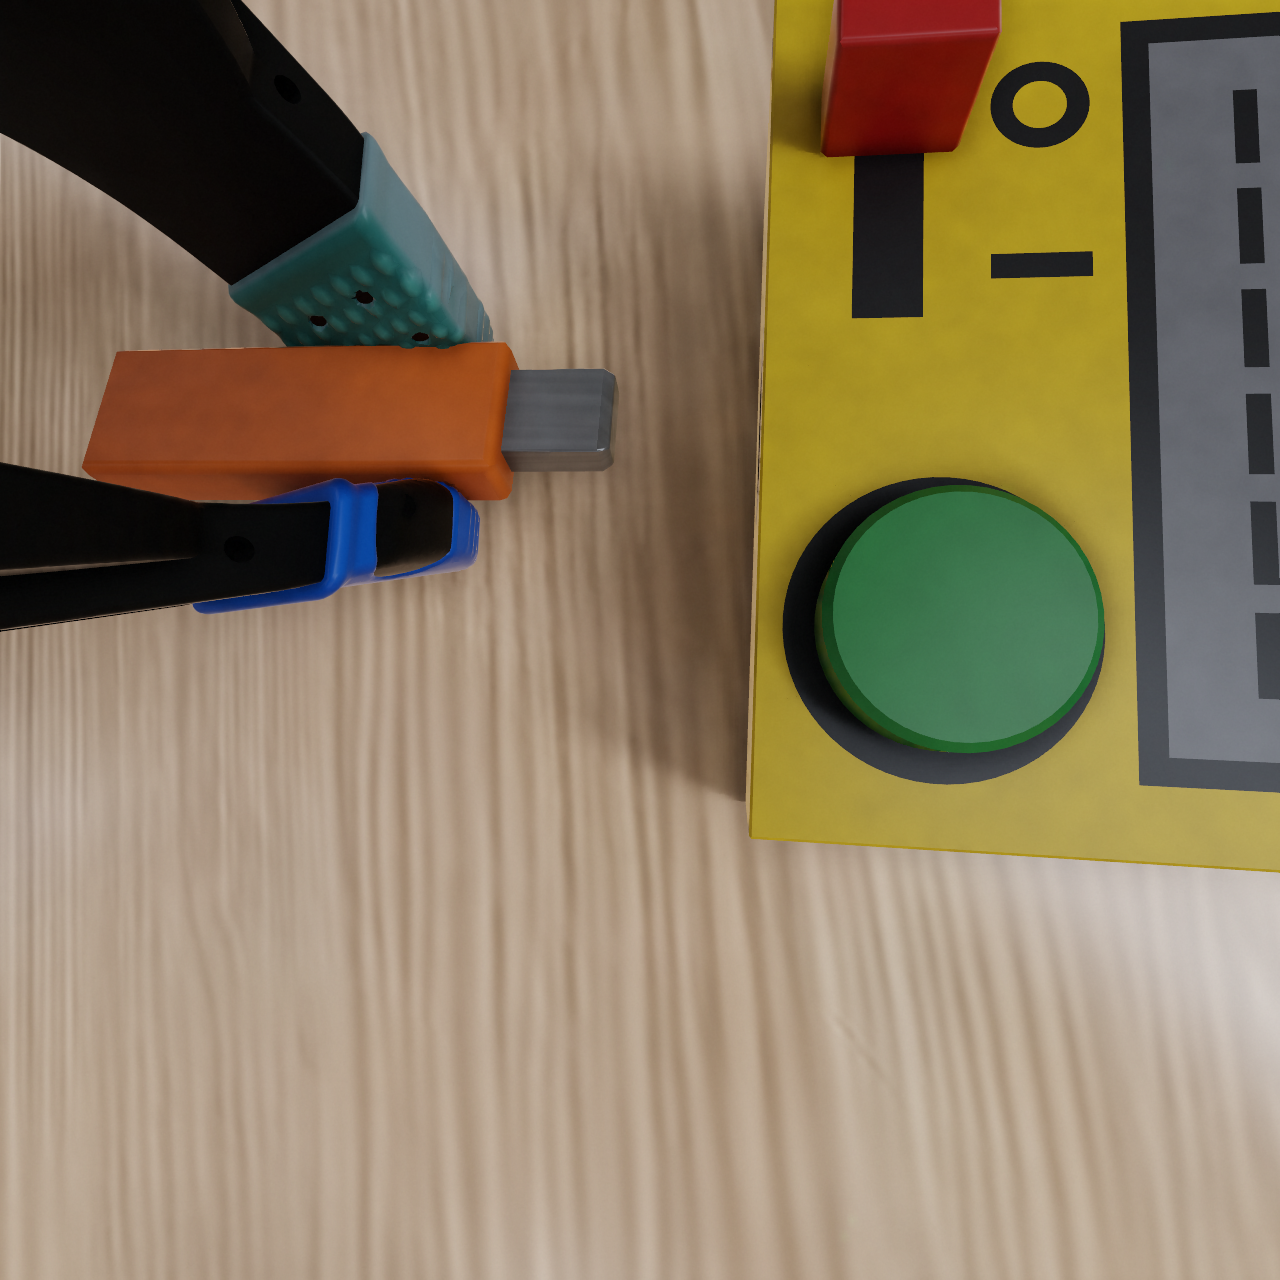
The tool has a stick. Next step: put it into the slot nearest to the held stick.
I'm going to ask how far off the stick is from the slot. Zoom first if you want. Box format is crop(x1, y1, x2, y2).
crop(290, 30, 950, 690)
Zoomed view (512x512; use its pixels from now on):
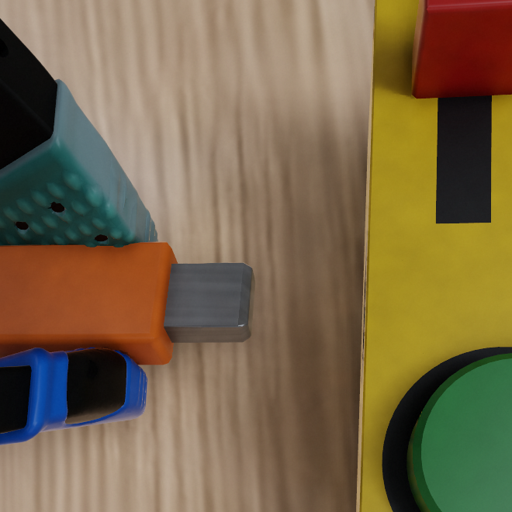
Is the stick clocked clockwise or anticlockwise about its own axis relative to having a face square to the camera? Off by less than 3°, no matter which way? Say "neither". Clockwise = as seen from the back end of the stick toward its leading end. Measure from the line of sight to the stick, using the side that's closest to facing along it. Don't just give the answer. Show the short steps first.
Across its leading end, its midline runs from (249, 335) to (254, 271)
Square to the camera, that would run from (252, 340) to (251, 263)
So it's rolled about 33° anticlockwise
Answer: anticlockwise
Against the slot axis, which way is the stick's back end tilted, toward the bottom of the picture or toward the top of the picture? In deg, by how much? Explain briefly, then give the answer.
Leading end at (252, 302)
30 mm back along its center line: (83, 304)
If it were straight, that would be at (83, 303)
The difference has a component of 1.1 px toward the bottom of the picture
At about 5.91 px/mm, that's 1.1 / 5.91 = 0.2 mm
Its back end leans asin(0.2 / 30) = 0° that way
Answer: 0°
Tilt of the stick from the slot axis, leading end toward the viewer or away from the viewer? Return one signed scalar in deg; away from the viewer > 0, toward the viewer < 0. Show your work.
Leading end at (252, 302)
30 mm back along its center line: (83, 304)
If it were straight, that would be at (83, 303)
The difference has a component of 0.5 px toward the viewer
At about 2.41 px/mm, that's 0.5 / 2.41 = 0.2 mm
Its back end leans asin(0.2 / 30) = 0° that way
Answer: 0
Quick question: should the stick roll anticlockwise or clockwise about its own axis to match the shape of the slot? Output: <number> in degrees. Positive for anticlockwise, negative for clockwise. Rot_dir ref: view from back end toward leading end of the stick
-11
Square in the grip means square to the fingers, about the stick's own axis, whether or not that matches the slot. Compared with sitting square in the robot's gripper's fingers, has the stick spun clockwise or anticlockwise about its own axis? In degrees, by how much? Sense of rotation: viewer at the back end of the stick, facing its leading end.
anticlockwise, 10°
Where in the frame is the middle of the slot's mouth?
(364, 310)
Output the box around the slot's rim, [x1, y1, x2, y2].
[362, 260, 366, 358]
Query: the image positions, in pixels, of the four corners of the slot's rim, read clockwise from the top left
(366, 260), (363, 344), (362, 358), (365, 279)
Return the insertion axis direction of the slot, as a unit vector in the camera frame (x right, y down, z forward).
[0.99, 0.03, -0.13]
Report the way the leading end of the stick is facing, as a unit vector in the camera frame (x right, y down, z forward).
[0.99, 0.02, -0.12]
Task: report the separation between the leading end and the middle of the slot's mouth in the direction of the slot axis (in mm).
19.0 mm
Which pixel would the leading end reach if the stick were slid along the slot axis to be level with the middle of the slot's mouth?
(365, 301)
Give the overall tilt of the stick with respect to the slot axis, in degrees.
1°
